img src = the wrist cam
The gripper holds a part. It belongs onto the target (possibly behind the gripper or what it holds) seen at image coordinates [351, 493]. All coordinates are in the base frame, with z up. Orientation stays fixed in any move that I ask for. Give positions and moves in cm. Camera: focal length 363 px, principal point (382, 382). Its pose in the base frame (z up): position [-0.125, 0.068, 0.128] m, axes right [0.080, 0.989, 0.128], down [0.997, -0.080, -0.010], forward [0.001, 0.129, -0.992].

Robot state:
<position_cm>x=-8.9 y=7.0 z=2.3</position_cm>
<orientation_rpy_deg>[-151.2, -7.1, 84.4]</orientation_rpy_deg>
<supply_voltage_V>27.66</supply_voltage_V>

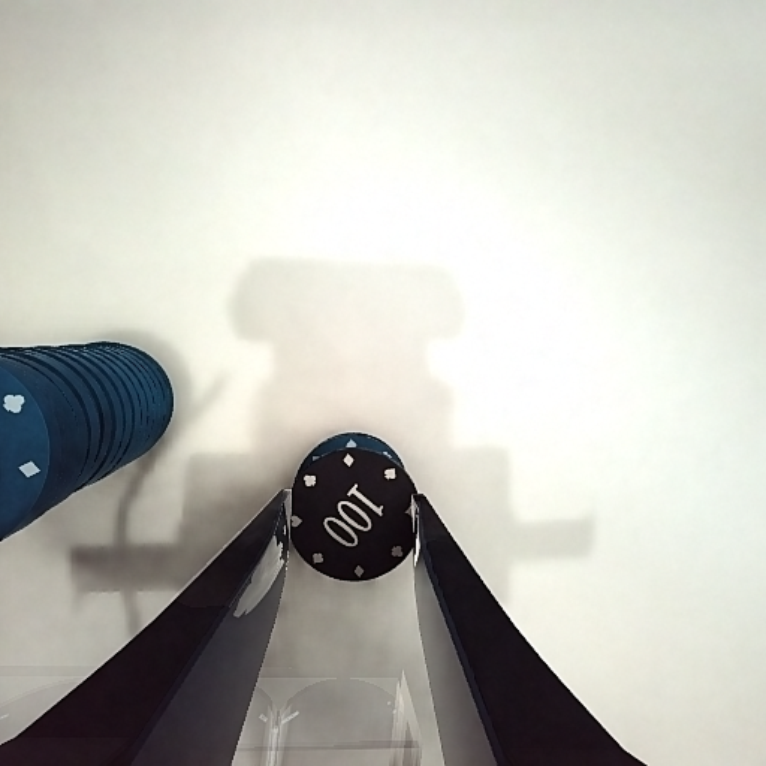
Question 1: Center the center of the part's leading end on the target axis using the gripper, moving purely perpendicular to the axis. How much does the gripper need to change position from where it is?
x=-0.1 y=0.0 z=0.0
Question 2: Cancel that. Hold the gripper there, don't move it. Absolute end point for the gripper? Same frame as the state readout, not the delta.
x=-8.9 y=7.0 z=2.3
